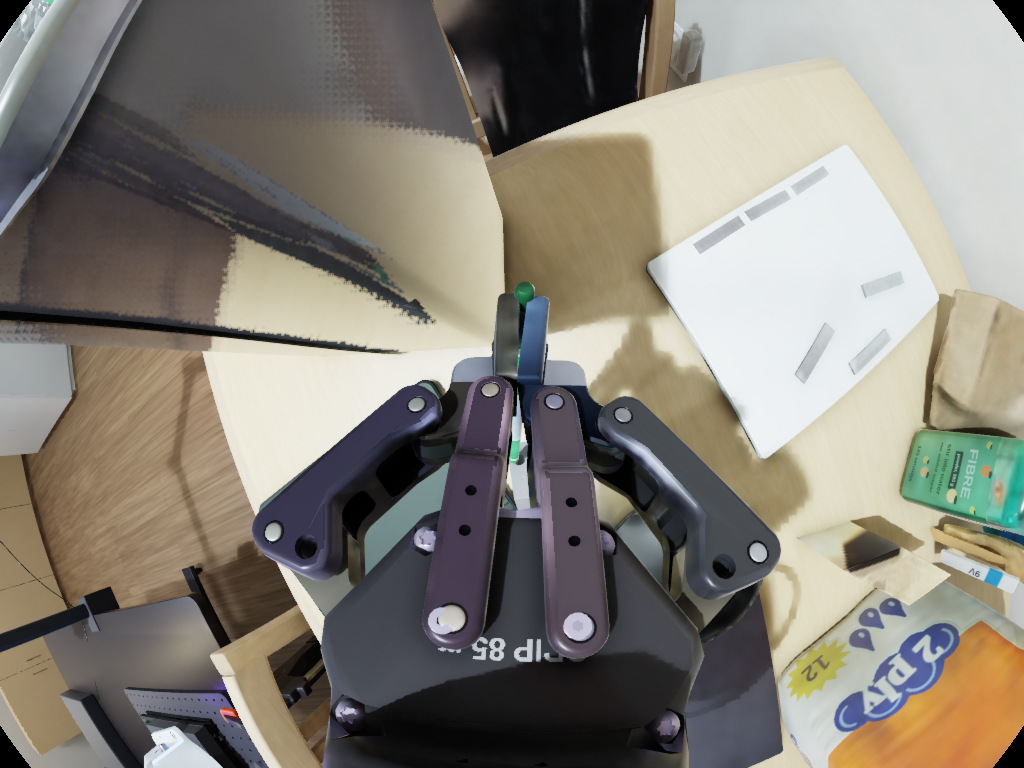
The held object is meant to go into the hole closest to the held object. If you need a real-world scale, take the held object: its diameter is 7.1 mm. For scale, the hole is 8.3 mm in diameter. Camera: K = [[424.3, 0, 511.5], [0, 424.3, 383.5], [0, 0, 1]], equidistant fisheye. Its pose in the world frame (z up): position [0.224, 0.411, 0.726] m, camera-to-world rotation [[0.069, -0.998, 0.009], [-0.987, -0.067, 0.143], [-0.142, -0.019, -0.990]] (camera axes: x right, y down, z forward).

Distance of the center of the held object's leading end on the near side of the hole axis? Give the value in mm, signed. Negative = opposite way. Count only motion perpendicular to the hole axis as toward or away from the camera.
3.0

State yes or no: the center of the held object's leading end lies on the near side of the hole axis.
yes

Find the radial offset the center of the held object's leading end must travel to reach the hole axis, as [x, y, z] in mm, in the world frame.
[3.9, -3.6, -2.3]

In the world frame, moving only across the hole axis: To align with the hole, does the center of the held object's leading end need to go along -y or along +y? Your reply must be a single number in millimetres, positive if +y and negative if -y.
-3.6

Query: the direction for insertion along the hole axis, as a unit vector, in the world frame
[-0.53, -0.03, -0.85]

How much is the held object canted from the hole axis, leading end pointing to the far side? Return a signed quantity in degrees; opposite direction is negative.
7

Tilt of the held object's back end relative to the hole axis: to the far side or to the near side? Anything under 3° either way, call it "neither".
near side

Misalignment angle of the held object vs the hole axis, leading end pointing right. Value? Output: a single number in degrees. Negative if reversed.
-6

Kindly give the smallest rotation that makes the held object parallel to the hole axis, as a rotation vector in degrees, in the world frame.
[-7, 5, 4]

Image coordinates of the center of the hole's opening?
(519, 459)

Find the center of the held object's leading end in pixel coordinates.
(513, 463)

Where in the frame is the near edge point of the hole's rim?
(520, 465)

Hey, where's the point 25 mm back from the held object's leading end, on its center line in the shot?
(513, 452)

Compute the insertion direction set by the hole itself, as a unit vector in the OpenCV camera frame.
[0.11, 0.55, 0.83]

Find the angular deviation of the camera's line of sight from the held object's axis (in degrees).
17

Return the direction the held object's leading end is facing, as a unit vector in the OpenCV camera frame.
[-0.02, 0.47, 0.88]

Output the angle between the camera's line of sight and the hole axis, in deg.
24

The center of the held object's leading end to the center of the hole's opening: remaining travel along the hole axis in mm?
3.0 mm

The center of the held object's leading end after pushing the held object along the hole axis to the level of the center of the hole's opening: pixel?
(513, 465)
